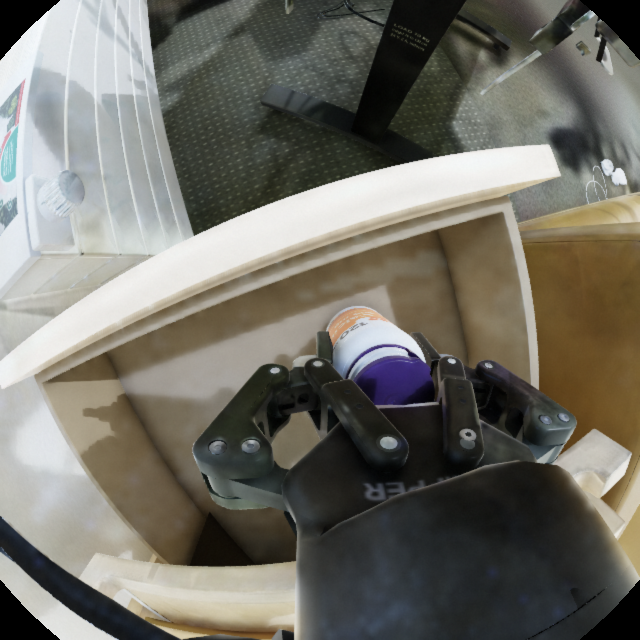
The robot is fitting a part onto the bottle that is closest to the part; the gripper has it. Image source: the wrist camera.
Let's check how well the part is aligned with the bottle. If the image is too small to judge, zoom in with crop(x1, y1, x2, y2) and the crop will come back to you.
crop(310, 320, 450, 460)
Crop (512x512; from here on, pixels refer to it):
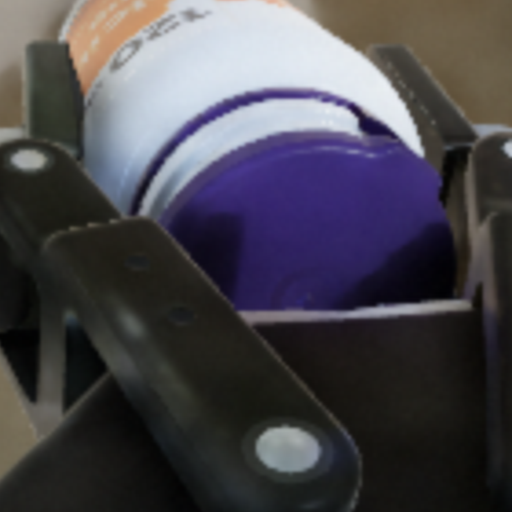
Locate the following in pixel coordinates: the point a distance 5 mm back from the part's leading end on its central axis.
(310, 298)
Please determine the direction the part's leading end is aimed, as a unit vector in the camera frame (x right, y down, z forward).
[-0.04, -0.17, 0.98]
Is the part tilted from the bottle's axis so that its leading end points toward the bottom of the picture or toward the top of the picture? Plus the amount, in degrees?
0°
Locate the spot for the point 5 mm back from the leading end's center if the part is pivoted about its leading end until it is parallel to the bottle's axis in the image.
(310, 298)
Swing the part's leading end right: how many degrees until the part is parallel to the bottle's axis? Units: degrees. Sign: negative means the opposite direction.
1
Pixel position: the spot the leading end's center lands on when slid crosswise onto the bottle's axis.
(300, 275)
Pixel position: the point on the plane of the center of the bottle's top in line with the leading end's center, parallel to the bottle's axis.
(293, 270)
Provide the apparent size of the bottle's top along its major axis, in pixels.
289 px
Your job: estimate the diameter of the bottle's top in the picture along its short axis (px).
247 px
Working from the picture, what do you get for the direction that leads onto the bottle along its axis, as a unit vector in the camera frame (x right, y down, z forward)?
[-0.03, -0.18, 0.98]
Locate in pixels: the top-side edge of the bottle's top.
(305, 127)
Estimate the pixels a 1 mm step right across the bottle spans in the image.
7.9
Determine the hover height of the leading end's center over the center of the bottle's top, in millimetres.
2.7 mm
